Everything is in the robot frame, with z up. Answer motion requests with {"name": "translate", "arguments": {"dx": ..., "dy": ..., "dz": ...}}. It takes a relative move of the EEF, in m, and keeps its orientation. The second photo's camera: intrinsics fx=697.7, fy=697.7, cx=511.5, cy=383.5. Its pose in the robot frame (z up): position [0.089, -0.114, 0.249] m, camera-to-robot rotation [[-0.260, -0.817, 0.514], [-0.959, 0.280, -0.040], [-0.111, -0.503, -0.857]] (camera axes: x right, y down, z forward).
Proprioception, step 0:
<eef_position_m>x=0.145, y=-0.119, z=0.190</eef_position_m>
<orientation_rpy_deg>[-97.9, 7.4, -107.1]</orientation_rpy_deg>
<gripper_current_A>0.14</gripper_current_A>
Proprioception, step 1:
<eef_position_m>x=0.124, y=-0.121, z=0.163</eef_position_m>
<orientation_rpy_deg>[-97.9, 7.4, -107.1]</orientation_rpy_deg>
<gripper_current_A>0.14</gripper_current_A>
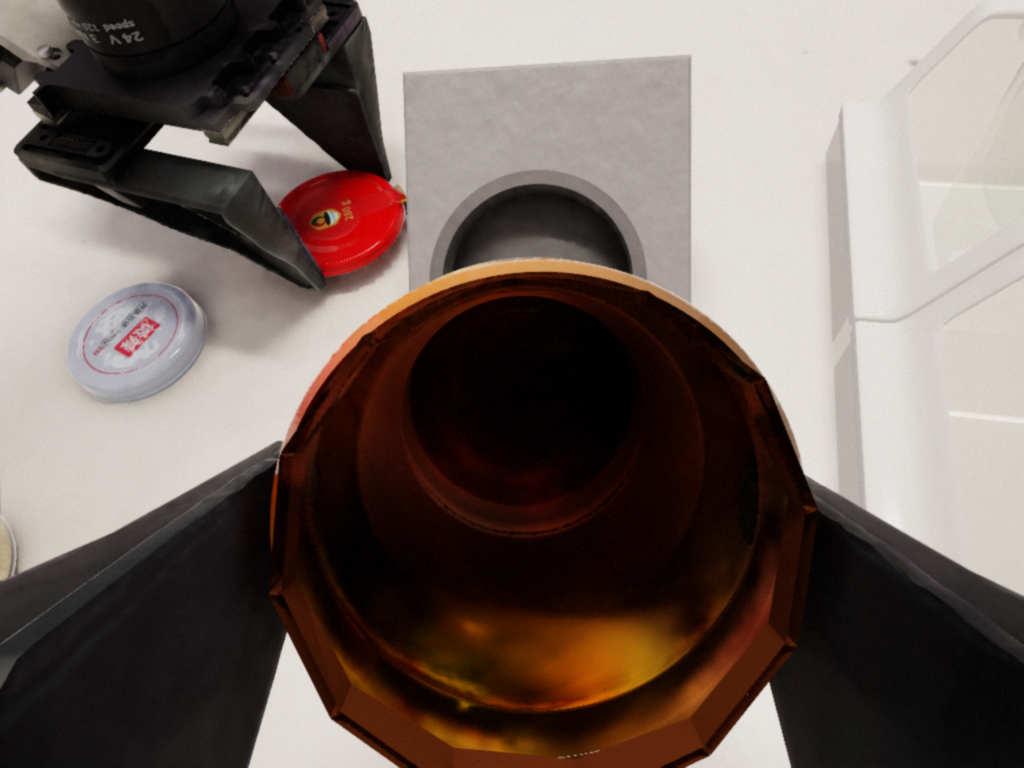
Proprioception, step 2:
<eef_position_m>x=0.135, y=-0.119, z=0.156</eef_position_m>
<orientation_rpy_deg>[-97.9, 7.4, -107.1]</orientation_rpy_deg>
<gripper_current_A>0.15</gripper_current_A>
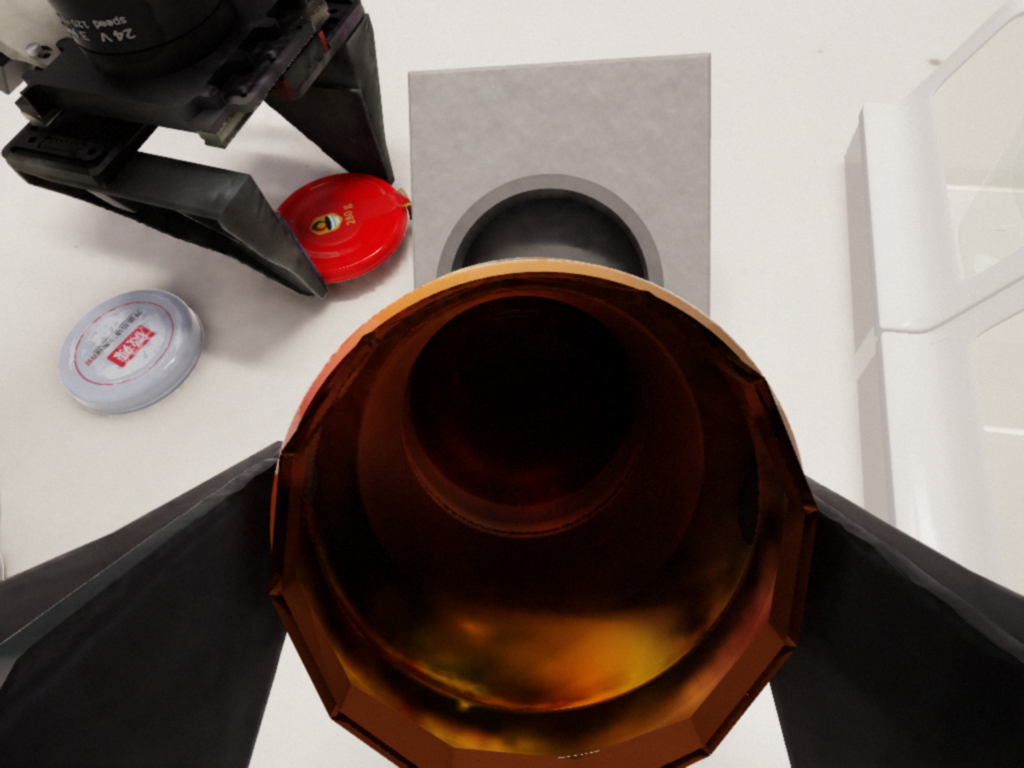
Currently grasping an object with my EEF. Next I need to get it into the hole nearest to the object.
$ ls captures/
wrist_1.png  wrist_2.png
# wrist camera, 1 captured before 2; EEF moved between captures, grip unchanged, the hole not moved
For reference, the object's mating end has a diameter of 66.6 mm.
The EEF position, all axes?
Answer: x=0.135, y=-0.119, z=0.156
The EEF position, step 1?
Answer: x=0.124, y=-0.121, z=0.163
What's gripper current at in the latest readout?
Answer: 0.15 A
